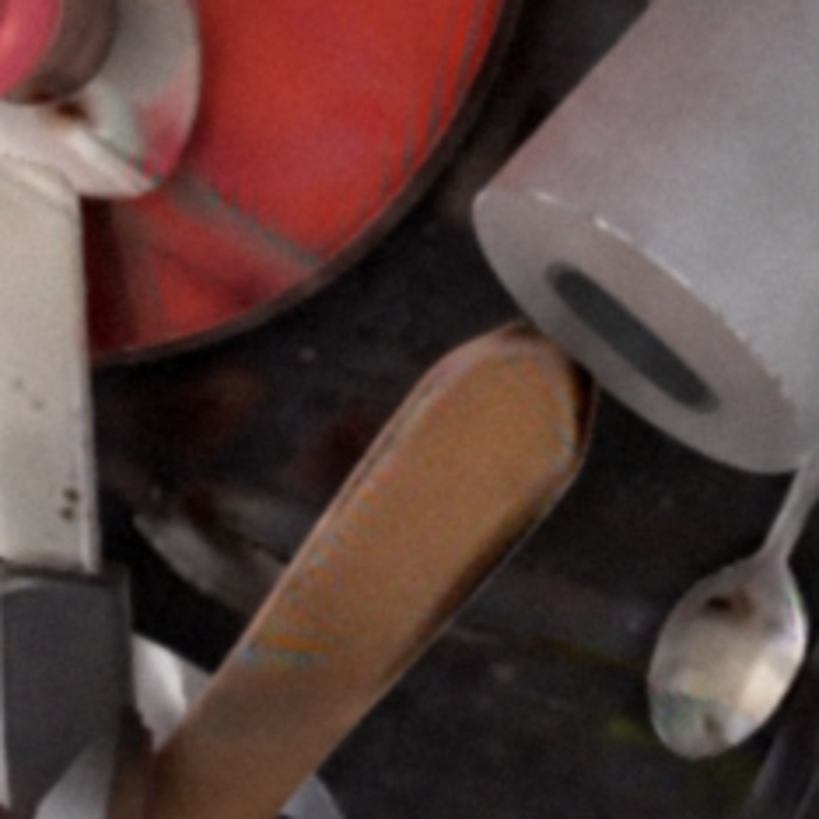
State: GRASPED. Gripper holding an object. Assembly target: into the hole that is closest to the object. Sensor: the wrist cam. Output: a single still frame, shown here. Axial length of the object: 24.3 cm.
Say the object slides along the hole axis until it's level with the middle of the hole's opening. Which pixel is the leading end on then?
[580, 325]
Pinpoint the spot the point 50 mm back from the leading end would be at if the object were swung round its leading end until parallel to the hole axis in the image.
[343, 600]
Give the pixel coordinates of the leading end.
[557, 352]
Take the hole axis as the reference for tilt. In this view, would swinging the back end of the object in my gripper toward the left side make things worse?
No
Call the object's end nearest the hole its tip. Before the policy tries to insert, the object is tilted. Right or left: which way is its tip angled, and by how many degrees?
Left, 2.9 degrees
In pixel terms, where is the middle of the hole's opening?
[631, 339]
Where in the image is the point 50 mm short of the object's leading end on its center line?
[356, 611]
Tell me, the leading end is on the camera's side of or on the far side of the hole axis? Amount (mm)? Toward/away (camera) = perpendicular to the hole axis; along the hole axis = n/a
far side, 11 mm
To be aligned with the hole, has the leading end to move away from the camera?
no
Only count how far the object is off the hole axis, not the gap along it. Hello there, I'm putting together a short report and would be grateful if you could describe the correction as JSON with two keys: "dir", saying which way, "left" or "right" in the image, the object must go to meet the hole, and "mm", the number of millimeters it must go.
{"dir": "right", "mm": 7}
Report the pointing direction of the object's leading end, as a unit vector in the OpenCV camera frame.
[0.61, -0.76, 0.20]
